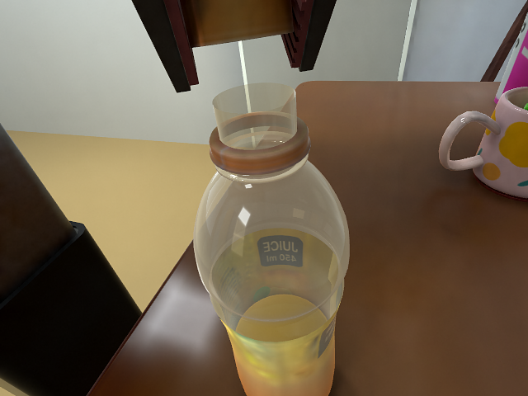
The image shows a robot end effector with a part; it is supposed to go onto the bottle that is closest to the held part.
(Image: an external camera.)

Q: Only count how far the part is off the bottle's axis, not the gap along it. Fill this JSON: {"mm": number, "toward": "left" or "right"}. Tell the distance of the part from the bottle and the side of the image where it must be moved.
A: {"mm": 1.9, "toward": "right"}

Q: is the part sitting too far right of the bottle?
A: no

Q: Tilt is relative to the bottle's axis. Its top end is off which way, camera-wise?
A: Away from the camera.

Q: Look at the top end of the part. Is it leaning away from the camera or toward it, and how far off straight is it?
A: Away from the camera, 9 degrees

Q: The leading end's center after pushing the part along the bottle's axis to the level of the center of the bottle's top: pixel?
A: [251, 119]

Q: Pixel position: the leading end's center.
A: [240, 39]

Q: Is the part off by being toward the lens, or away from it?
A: Away from the lens, 9.9 mm.

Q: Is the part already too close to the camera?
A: No

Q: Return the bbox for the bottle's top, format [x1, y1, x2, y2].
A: [208, 110, 308, 155]

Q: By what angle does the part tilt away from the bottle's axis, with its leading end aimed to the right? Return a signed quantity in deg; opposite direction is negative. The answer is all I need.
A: 1

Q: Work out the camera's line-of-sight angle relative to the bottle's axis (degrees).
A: 65

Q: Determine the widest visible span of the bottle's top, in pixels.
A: 99

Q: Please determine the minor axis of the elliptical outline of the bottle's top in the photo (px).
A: 44

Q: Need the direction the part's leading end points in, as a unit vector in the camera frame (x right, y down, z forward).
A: [0.13, 0.86, 0.49]

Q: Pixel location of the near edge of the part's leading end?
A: [240, 41]
